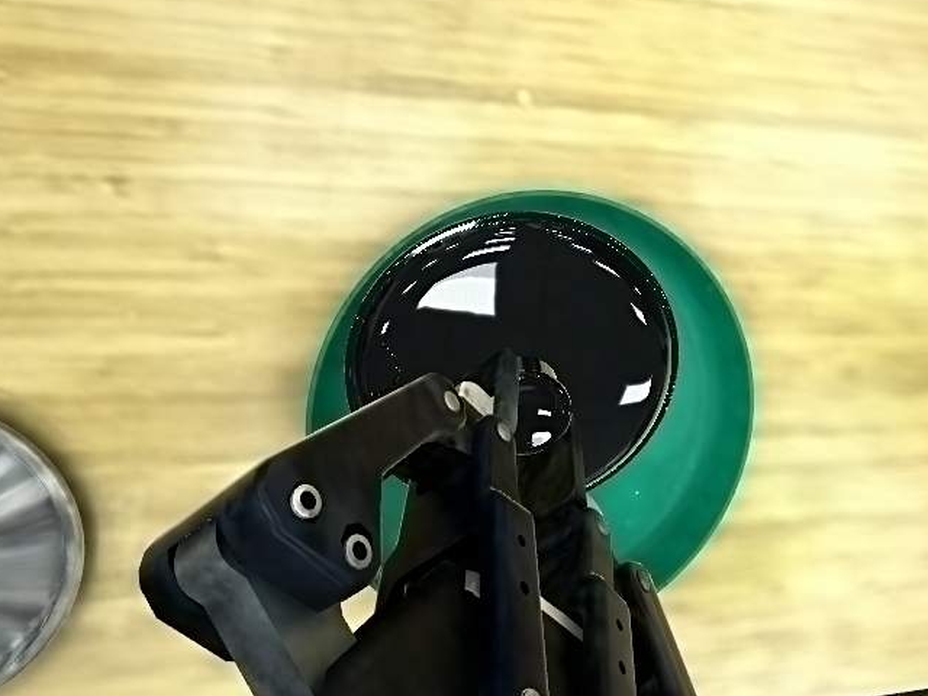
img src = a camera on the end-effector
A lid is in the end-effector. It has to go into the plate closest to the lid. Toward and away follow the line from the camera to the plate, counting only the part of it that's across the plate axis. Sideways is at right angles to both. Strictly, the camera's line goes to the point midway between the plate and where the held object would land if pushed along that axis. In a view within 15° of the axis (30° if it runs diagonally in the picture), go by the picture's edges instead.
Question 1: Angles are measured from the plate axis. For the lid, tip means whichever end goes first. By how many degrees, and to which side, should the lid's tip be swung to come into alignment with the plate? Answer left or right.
9.3 degrees, left
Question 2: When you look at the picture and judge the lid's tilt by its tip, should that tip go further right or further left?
The tip should go further left.
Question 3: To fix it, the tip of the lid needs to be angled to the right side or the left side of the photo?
It needs to be angled to the left side.
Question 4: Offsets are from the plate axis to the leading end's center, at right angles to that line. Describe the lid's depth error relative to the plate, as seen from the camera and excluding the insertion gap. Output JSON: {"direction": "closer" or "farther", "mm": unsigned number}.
{"direction": "closer", "mm": 28}
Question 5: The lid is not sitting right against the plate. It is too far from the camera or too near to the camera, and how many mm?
Too near to the camera, by 28 mm.
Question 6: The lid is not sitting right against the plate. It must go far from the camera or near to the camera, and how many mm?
Far from the camera, by 28 mm.
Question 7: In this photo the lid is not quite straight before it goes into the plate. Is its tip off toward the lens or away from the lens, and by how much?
Toward the lens, 11.3°
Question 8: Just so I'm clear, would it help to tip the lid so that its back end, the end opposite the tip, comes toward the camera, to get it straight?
Yes
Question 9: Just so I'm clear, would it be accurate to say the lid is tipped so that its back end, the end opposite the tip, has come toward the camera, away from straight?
No
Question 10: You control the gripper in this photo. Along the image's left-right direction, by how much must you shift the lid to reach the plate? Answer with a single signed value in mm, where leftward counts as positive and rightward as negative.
-1 mm
